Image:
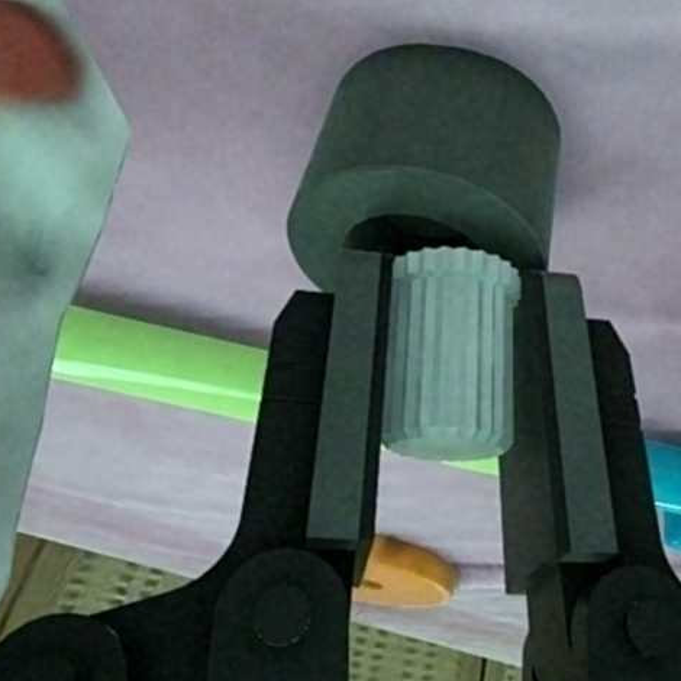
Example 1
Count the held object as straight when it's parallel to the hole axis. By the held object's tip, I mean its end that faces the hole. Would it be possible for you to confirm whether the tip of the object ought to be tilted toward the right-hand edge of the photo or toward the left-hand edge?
It ought to be tilted toward the right-hand edge.

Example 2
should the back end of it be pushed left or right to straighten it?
left

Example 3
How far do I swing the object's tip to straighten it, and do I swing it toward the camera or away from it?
10°, away from the camera

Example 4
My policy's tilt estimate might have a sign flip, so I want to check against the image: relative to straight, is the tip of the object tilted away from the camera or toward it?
The tip is tilted toward the camera.

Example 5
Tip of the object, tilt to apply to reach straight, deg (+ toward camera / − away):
-10°

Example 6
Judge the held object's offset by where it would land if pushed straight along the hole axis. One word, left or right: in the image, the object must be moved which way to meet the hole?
left

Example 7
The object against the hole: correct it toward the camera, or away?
away

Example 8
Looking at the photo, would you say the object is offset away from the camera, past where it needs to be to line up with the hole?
No
